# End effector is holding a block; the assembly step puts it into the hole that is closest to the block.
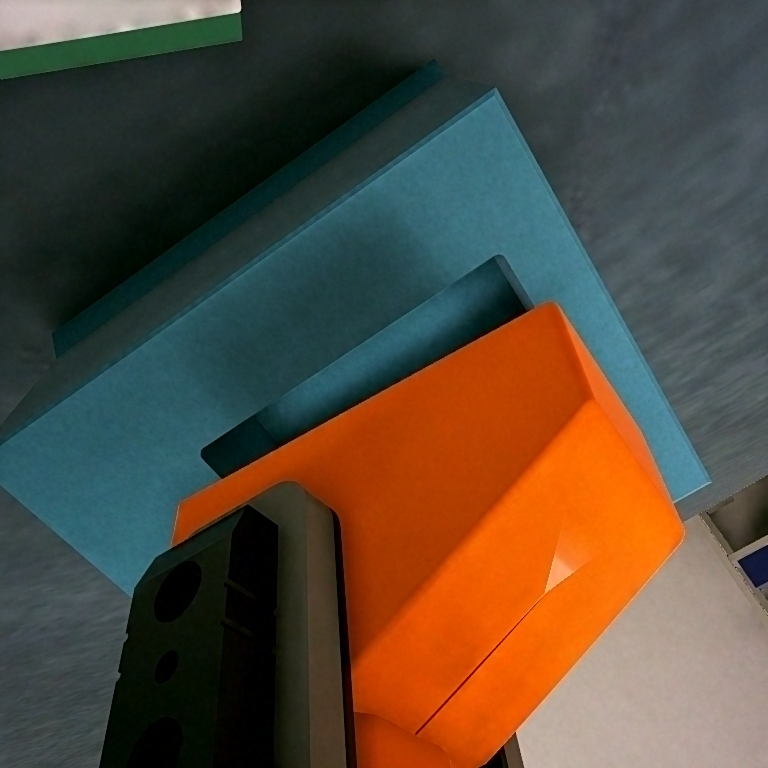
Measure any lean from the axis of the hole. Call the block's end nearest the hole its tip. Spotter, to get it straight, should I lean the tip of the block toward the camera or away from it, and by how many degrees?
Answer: Away from the camera, 16°
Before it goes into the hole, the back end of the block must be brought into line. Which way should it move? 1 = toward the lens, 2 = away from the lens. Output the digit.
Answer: 1
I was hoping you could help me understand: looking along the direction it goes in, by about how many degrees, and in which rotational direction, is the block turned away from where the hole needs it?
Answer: 2° counterclockwise
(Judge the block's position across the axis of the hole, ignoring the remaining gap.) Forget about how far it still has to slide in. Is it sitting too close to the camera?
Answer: Yes
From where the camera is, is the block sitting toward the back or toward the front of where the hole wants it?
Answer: front
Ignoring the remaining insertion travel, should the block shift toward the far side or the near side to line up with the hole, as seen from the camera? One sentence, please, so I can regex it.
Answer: It should shift toward the far side.
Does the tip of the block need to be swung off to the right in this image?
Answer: No.
